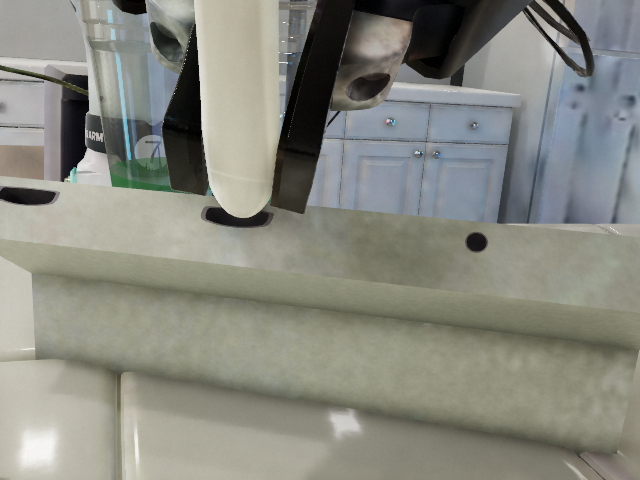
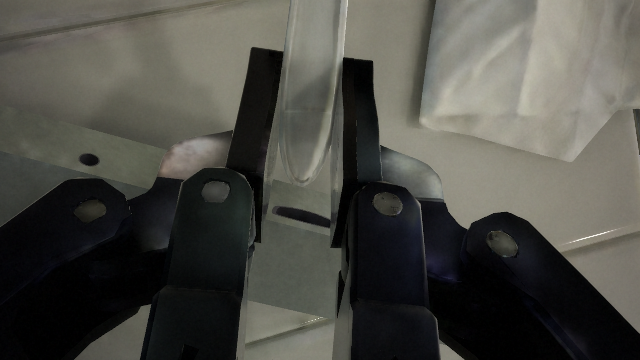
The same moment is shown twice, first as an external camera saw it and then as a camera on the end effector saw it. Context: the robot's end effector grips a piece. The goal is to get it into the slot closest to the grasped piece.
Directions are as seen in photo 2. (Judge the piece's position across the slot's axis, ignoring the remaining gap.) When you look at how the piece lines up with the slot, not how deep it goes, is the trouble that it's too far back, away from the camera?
Yes

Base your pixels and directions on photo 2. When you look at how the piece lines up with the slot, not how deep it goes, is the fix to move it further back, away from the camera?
No

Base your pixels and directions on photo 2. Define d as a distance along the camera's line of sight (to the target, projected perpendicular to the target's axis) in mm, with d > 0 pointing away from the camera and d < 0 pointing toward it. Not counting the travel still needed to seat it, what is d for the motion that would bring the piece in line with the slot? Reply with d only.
-1.1

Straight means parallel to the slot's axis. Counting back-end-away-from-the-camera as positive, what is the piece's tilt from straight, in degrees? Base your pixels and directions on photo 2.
-5 degrees

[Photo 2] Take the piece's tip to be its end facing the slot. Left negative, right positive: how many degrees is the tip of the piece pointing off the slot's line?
13°

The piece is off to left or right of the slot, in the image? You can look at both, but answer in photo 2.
Left
